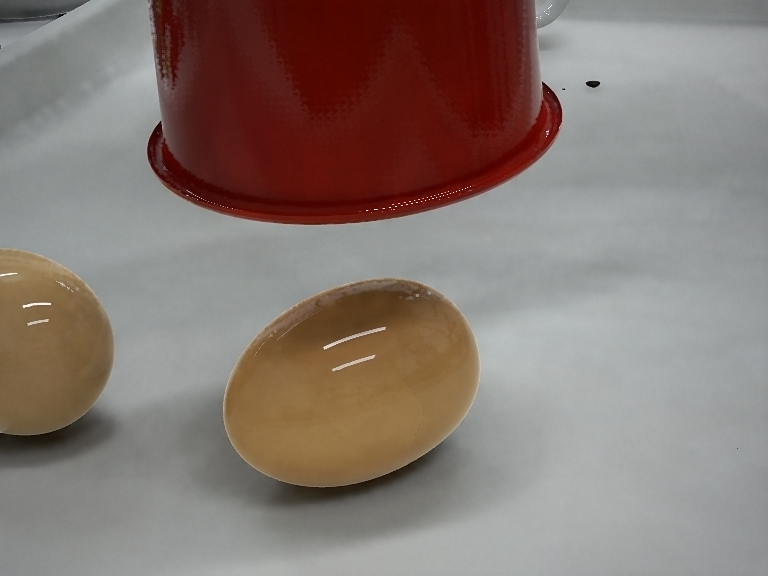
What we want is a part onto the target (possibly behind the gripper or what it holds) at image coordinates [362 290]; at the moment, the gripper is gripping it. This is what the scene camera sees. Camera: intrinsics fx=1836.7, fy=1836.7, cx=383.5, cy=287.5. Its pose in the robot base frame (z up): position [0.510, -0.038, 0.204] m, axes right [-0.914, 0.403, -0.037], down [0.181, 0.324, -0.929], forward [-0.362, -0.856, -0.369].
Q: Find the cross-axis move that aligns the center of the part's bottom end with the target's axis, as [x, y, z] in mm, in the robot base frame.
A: [1.4, 3.9, 0.0]
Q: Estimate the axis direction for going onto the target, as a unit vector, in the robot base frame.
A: [0.00, 0.00, -1.00]
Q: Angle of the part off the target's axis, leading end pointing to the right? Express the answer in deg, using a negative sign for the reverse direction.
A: 2.7
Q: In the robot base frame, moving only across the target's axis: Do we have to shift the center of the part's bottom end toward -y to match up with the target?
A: no
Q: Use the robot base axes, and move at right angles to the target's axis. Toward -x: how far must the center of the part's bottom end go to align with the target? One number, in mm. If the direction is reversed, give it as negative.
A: -1
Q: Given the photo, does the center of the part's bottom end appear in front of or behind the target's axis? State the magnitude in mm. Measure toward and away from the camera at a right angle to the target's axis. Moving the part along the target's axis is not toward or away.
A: 4 mm behind
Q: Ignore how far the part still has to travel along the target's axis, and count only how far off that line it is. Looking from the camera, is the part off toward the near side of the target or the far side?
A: Far side
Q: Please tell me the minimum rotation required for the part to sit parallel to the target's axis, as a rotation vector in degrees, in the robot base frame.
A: [5, -5, 0]
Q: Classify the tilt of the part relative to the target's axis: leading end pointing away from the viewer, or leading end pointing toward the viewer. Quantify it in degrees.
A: 6.9° away
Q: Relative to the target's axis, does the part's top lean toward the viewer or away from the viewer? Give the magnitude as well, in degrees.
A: 6.9° toward
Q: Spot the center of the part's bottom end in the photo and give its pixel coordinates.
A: (354, 138)
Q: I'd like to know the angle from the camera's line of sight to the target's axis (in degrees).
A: 68.3
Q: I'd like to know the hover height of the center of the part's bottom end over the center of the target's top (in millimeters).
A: 35
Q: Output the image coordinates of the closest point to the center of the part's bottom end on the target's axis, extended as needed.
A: (355, 143)
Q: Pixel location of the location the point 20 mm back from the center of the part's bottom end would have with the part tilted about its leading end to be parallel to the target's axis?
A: (350, 50)
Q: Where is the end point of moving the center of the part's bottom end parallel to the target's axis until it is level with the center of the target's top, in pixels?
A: (360, 283)
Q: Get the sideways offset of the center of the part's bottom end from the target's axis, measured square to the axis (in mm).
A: 4
